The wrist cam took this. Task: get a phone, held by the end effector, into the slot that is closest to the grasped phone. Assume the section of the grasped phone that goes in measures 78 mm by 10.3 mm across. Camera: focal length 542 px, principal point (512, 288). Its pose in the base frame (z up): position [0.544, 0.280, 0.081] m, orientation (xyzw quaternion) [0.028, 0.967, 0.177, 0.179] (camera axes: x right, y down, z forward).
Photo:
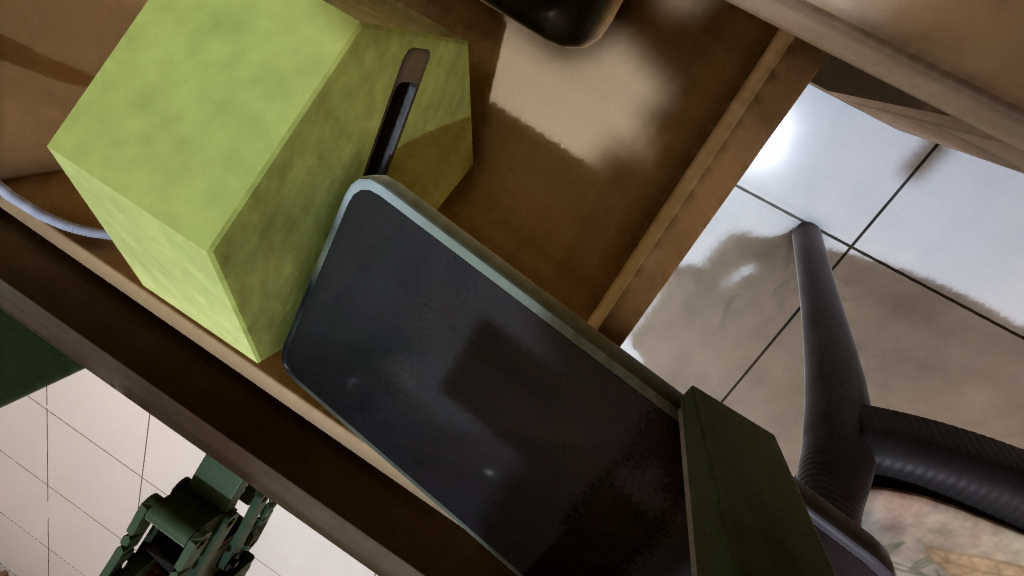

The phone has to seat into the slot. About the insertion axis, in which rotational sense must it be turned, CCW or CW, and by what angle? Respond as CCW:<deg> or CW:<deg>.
CCW:2
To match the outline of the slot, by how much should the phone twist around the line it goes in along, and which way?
Anticlockwise, 2°.
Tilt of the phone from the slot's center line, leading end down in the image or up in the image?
up
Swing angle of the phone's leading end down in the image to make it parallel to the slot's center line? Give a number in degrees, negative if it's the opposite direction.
5
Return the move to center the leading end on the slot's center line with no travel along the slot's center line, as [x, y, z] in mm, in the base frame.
[-11.0, -16.6, -18.1]
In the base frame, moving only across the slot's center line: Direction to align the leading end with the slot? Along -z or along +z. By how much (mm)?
18.1 mm -z
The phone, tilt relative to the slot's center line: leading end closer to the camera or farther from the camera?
farther
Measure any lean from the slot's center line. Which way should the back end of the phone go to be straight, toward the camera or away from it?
Away from the camera, by 3°.
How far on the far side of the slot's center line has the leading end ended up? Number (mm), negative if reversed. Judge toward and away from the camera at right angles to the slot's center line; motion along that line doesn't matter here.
-4.2
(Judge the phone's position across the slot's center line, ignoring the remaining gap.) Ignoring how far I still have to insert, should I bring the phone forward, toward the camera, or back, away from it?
I should bring it back.
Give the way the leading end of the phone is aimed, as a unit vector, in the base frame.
[0.80, -0.59, -0.10]
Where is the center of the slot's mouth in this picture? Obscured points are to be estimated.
(366, 200)
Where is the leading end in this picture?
(320, 270)
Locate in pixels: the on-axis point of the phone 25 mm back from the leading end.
(380, 318)
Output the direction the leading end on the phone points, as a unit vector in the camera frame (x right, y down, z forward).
[-0.79, -0.59, 0.17]
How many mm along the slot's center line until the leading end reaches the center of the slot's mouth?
2.2 mm
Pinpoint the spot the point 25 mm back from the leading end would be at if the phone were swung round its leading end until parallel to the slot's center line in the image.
(386, 312)
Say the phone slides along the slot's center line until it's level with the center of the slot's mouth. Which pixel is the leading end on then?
(314, 266)
